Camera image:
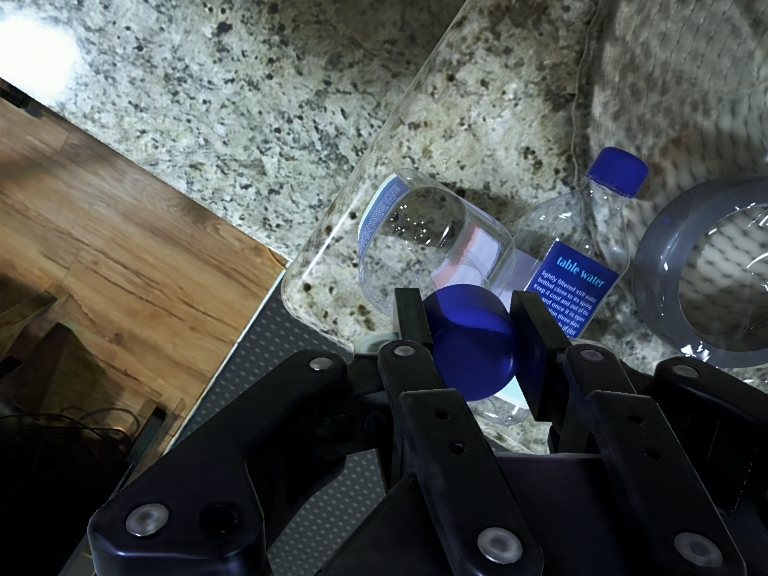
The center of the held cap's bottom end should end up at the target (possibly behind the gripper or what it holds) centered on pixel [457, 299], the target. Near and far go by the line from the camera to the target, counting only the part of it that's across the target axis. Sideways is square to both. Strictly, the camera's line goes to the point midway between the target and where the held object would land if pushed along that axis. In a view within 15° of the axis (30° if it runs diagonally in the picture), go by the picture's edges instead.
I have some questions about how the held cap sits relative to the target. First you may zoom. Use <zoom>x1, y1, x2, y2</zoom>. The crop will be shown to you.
<zoom>330, 240, 530, 440</zoom>
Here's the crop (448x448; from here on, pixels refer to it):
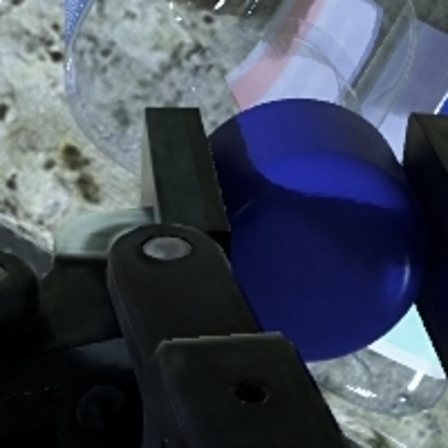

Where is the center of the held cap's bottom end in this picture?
[290, 199]

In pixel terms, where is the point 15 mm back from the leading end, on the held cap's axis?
[308, 254]

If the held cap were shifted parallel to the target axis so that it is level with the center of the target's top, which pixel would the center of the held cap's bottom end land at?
[261, 144]

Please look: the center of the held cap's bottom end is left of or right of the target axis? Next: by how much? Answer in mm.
4.1 mm left

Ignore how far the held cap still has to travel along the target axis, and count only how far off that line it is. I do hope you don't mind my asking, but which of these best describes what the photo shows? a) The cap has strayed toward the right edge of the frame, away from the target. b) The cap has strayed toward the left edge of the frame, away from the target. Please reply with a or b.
b

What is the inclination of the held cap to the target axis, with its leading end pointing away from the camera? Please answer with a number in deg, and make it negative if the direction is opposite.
-6

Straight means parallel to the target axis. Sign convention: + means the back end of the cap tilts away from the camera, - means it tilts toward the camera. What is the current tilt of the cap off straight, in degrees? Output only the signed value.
+6
